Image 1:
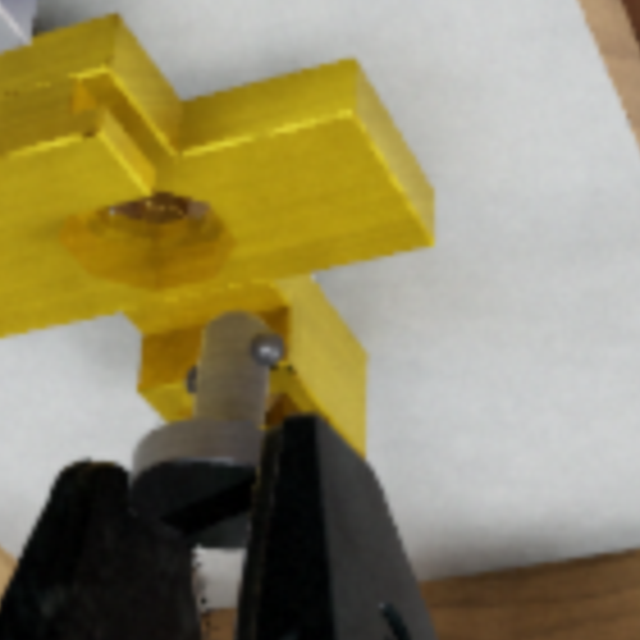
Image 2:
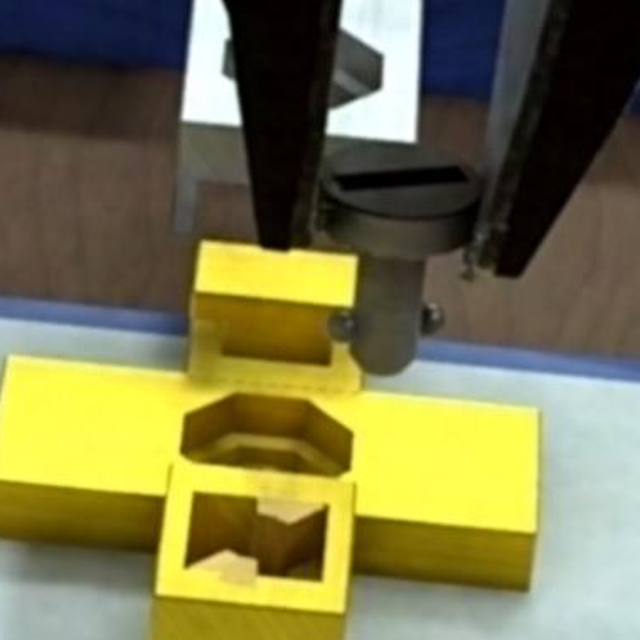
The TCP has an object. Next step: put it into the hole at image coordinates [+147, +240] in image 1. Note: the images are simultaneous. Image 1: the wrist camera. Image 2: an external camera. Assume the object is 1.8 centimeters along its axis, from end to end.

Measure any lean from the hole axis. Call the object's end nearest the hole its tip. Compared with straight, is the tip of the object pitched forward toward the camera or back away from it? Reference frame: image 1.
The tip is pitched back away from the camera.

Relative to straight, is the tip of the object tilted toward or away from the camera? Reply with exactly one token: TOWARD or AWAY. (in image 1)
AWAY

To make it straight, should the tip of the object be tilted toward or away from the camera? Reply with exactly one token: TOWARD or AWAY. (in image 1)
TOWARD

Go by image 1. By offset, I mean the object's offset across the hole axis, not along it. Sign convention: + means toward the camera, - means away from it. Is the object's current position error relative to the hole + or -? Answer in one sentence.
The error is +.

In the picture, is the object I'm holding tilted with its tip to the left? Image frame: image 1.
No

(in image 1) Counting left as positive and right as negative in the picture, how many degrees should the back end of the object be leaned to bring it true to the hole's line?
-2°

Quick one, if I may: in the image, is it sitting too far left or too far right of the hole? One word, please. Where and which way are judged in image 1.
right

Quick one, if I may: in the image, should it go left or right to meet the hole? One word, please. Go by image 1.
left
